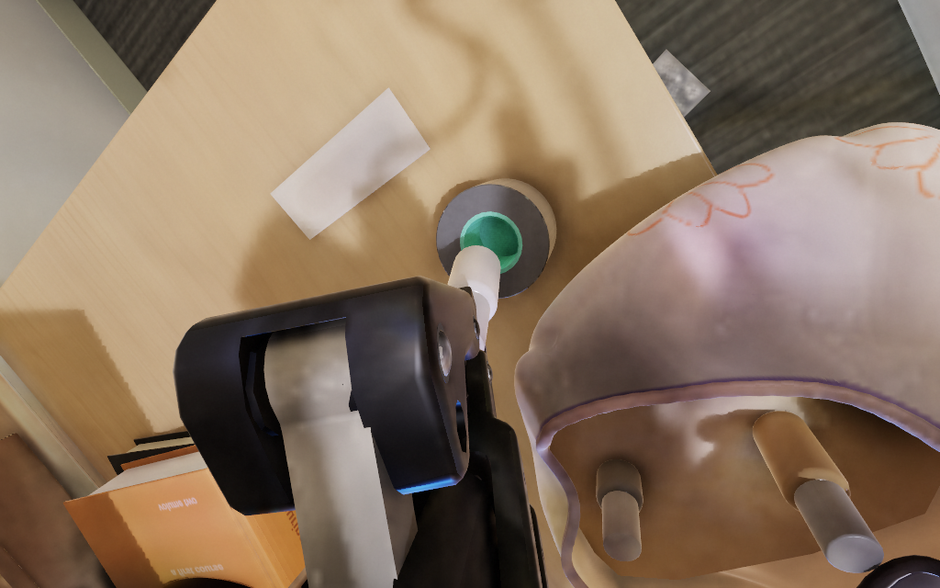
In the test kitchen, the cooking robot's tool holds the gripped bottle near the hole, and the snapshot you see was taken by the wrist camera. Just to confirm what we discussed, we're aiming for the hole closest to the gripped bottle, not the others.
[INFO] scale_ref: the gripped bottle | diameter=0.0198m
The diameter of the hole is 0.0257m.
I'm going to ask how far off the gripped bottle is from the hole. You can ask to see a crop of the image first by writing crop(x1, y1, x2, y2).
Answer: crop(410, 200, 560, 350)
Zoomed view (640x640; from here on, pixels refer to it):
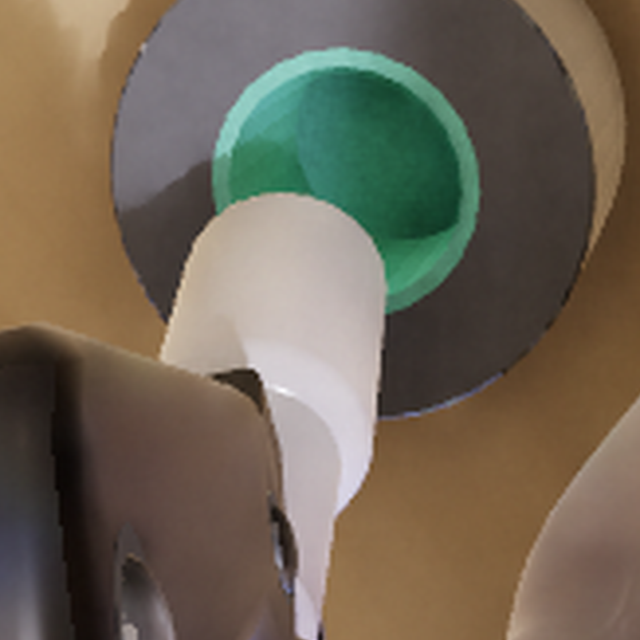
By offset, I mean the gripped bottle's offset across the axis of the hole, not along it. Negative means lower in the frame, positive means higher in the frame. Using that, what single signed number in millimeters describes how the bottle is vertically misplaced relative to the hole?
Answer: -5.2 mm
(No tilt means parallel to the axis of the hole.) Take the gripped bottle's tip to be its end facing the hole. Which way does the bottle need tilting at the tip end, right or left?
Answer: Right
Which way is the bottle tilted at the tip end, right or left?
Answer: Left
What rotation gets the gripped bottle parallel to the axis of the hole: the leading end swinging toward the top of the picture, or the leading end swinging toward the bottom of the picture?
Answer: Down
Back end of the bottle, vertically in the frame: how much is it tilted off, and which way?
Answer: 12.1°, down
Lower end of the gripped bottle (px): (286, 279)
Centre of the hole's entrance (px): (343, 186)
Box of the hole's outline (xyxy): [228, 66, 462, 302]
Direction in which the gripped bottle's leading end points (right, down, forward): [0.10, -0.51, 0.85]
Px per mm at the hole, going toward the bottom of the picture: 9.1
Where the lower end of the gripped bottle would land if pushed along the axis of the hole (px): (334, 232)
